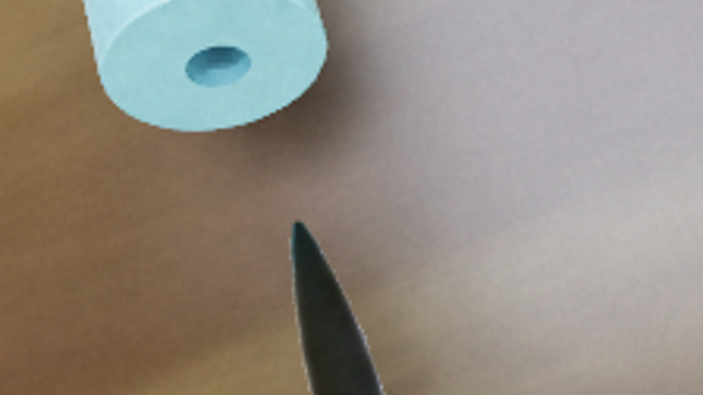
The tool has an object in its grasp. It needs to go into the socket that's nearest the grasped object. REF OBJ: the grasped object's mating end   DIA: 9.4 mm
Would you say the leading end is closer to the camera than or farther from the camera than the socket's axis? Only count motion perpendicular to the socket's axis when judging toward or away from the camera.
Farther
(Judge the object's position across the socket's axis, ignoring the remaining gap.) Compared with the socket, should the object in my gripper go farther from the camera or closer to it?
It should go closer to the camera.
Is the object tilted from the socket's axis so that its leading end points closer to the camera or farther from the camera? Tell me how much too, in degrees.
Farther, 13°
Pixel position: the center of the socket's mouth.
(218, 66)
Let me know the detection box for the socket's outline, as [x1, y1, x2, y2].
[185, 45, 250, 86]
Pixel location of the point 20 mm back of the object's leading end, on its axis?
(326, 322)
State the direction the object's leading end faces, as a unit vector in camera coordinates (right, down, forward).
[-0.31, -0.78, 0.54]
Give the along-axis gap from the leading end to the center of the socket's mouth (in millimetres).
26 mm
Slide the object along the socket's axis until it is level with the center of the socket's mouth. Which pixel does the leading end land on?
(260, 91)
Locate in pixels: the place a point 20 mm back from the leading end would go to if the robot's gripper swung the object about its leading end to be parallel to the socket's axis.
(329, 335)
